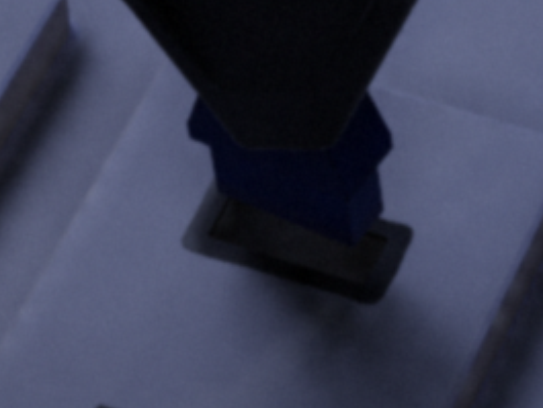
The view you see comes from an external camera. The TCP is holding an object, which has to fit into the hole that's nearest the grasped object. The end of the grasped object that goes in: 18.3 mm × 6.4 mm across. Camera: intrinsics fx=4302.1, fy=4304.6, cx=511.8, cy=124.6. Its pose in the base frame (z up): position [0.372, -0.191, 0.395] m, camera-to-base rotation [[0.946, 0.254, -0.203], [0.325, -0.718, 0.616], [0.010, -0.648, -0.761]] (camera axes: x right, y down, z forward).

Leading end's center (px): x=300, y=200
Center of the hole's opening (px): x=298, y=237
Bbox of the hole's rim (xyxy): [206, 188, 389, 286]
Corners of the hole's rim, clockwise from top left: x=232, y=188, x=389, y=237, x=364, y=286, x=206, y=236
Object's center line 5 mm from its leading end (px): x=295, y=170
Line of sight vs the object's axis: 43°
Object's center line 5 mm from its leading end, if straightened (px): x=299, y=172
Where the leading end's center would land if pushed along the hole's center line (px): x=302, y=240

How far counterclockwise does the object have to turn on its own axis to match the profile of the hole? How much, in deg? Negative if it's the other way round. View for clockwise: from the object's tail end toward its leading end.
10

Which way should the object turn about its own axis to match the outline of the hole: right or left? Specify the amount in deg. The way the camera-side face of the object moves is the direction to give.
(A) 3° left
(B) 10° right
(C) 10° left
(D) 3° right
B

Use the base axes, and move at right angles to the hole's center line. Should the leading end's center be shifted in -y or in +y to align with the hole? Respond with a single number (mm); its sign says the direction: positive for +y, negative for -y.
0

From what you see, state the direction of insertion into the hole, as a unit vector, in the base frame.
[0.00, 0.00, -1.00]

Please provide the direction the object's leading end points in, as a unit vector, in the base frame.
[0.09, -0.02, -1.00]

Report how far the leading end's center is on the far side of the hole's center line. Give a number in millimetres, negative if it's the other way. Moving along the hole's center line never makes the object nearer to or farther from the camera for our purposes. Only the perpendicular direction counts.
-1

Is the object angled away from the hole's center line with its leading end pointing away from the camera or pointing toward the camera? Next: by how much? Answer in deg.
Toward, 3°

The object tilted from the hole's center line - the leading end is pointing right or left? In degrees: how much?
Right, 5°

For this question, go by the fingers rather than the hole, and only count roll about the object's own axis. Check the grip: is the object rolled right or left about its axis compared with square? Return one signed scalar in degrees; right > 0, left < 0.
-10
